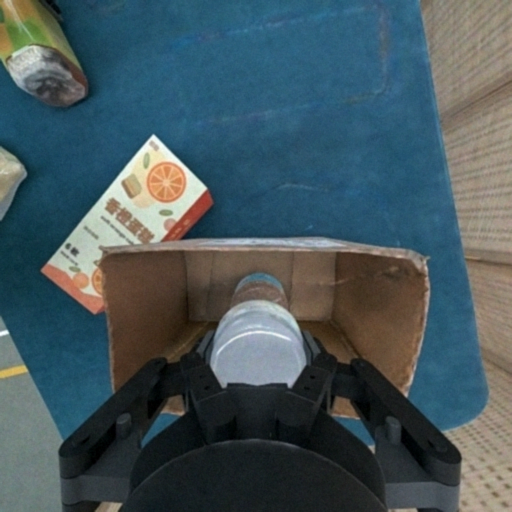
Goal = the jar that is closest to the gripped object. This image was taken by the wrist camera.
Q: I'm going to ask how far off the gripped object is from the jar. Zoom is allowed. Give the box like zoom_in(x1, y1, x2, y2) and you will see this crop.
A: zoom_in(160, 260, 310, 410)
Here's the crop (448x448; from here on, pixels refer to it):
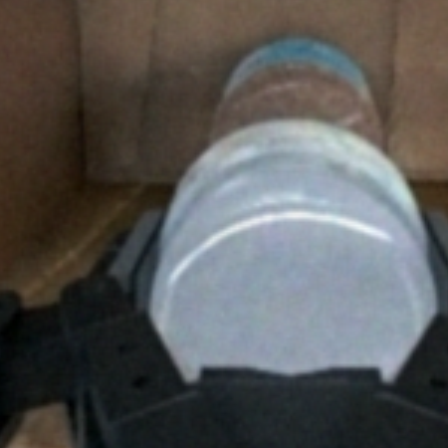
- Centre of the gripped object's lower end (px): (293, 237)
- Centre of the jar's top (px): (296, 164)
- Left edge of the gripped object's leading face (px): (168, 236)
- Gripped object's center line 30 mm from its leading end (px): (293, 311)
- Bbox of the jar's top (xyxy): [214, 85, 378, 240]
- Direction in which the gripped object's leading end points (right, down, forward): [0.01, -0.16, 0.99]
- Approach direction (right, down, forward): [0.02, -0.14, 0.99]
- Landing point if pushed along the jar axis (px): (294, 157)
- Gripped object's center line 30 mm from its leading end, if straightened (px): (292, 309)
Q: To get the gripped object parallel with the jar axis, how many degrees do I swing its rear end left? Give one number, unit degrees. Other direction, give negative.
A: 0
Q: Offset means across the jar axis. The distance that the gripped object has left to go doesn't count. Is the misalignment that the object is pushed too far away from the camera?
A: No
